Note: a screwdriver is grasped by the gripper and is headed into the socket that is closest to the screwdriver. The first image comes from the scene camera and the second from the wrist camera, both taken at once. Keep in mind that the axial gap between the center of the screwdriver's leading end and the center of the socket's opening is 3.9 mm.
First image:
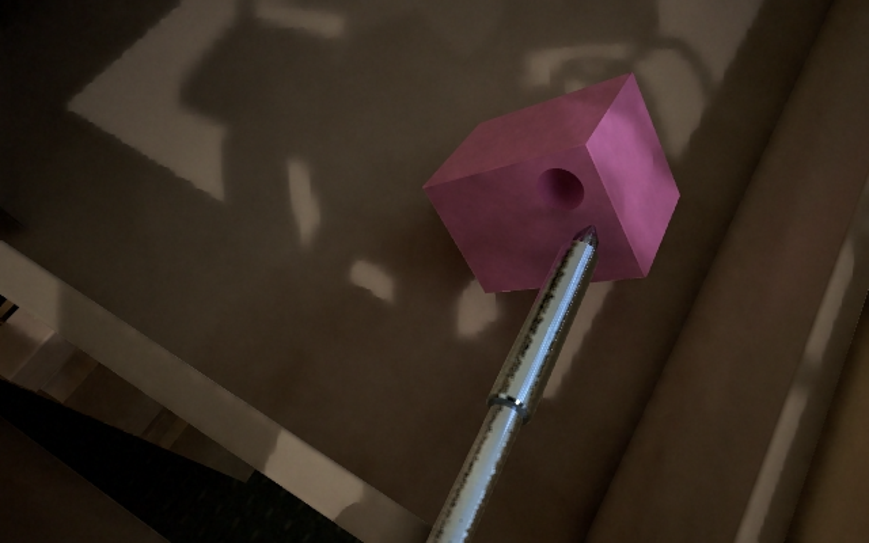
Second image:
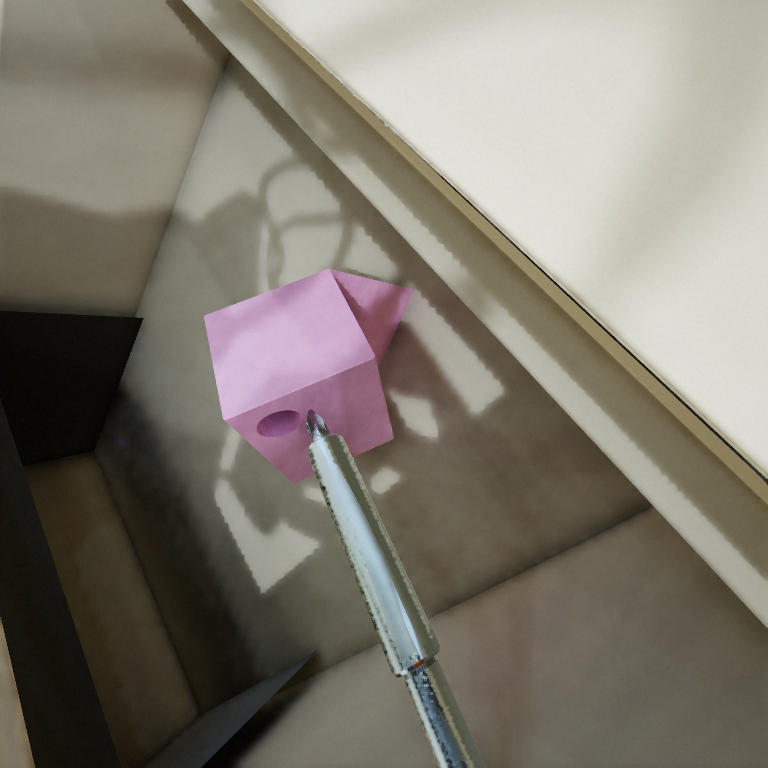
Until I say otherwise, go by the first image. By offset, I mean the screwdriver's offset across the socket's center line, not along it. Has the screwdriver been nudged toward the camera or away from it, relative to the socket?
Away from it

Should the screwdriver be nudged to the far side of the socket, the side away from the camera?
No

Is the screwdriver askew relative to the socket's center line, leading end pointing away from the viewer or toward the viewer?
toward

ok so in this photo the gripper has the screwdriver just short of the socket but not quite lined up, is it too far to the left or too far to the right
too far to the right

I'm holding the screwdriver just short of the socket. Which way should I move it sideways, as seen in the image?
Left.

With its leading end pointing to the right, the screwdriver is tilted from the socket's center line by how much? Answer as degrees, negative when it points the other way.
-3

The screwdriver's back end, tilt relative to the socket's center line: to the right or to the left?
right
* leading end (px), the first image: (593,225)
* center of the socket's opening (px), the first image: (560,189)
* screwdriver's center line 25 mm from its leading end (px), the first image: (561,294)
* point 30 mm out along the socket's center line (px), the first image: (513,262)
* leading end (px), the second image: (310,410)
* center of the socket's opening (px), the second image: (280,424)
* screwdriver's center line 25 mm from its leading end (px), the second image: (346,495)
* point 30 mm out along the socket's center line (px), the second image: (310,528)
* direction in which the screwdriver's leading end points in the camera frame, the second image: [-0.44, -0.72, 0.53]
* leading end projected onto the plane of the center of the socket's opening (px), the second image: (306,398)
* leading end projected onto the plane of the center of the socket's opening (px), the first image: (597,216)

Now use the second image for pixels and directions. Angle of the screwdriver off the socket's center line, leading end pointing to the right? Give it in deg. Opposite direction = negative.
-3

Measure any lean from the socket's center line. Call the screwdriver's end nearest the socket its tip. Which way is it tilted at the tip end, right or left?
left

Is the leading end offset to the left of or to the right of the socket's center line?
right
